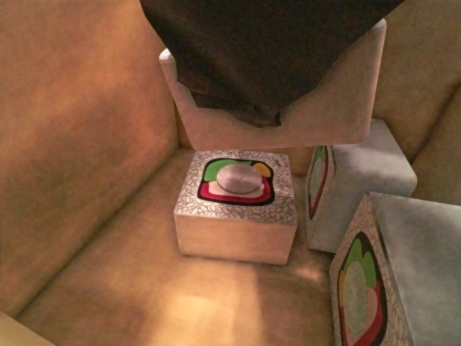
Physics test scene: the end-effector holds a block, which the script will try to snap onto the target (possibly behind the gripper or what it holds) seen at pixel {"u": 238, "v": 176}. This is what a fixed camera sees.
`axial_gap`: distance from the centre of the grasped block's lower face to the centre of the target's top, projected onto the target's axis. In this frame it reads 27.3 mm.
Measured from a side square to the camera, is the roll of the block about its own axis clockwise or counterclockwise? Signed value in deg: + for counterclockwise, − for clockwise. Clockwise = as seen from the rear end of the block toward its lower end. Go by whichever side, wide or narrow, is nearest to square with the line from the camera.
-8
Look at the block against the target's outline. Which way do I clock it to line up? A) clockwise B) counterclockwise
B
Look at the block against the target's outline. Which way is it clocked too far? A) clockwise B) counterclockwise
A
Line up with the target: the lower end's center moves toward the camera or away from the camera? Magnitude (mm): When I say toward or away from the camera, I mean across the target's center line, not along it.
away, 3 mm
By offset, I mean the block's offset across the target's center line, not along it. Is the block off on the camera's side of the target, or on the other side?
the camera's side
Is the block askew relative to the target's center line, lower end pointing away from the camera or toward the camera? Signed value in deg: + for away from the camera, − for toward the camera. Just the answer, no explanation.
5
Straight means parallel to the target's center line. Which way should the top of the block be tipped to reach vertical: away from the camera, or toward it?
away
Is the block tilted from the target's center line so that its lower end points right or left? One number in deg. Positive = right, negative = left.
14
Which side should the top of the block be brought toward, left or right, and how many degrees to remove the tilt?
Right, 14°
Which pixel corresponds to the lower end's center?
(277, 108)
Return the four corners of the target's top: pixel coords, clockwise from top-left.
(196, 144), (287, 151), (299, 222), (172, 211)
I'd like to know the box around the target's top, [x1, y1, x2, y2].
[172, 144, 299, 222]
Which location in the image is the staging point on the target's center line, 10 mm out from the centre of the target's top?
(240, 152)
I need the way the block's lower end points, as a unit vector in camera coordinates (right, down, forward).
[0.22, 0.73, 0.65]
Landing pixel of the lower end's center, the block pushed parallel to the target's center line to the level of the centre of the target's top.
(265, 186)
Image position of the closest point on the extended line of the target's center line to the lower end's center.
(244, 100)
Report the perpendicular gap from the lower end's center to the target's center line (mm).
10 mm
